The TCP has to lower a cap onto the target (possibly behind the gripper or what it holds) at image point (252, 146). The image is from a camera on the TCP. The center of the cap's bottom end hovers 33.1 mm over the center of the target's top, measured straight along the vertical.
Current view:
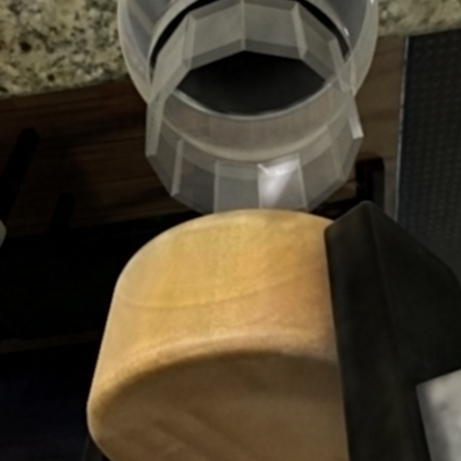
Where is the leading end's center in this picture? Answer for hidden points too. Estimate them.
[259, 316]

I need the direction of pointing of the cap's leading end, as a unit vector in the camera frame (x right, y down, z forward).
[0.00, -0.72, 0.69]

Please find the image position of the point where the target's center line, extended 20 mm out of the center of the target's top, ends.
[255, 213]

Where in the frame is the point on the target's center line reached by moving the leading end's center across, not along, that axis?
[258, 269]

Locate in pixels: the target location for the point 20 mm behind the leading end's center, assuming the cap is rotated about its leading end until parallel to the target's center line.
[264, 424]

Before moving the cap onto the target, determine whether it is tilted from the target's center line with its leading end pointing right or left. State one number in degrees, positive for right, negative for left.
1

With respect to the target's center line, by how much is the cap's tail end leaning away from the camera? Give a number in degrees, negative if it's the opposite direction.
-1

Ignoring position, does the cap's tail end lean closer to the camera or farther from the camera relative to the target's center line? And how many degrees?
Closer, 1°

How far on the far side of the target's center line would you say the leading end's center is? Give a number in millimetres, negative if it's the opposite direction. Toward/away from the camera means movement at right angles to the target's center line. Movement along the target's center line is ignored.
12.0

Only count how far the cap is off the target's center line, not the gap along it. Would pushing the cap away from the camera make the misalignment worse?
Yes
